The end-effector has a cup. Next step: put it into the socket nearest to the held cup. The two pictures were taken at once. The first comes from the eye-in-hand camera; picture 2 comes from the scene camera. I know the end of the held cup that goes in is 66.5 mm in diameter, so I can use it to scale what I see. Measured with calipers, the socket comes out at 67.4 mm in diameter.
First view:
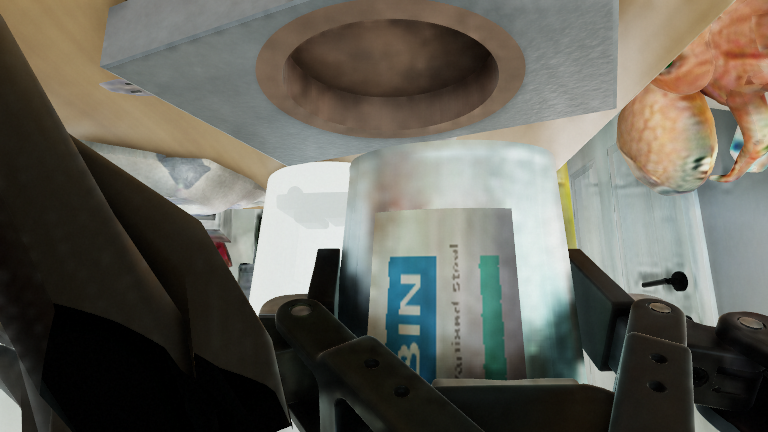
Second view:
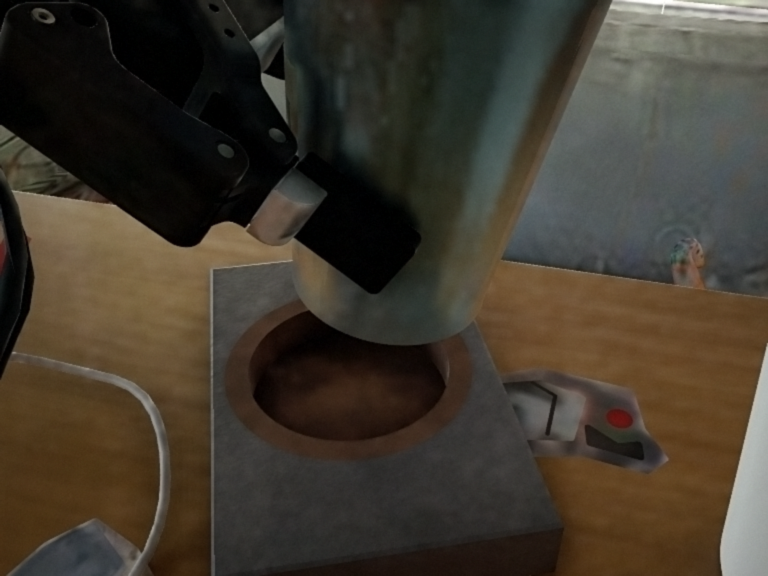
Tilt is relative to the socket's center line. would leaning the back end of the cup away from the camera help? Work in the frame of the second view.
yes
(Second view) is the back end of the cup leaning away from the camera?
no
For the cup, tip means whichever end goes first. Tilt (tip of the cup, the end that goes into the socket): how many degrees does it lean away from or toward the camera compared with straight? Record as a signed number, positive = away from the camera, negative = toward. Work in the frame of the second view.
2°
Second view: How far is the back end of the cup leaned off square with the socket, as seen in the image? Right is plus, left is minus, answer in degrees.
8°
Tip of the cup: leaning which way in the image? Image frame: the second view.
Left
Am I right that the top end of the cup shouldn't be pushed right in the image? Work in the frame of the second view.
Yes
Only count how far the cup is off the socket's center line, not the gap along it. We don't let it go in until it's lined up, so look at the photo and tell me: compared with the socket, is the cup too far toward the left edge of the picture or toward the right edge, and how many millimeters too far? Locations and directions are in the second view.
Toward the right edge, 14 mm
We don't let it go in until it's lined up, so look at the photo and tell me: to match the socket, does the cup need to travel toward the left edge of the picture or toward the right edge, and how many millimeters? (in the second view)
Toward the left edge, 14 mm
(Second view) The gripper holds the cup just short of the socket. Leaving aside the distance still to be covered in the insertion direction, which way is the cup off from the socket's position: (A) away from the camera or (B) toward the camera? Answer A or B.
A
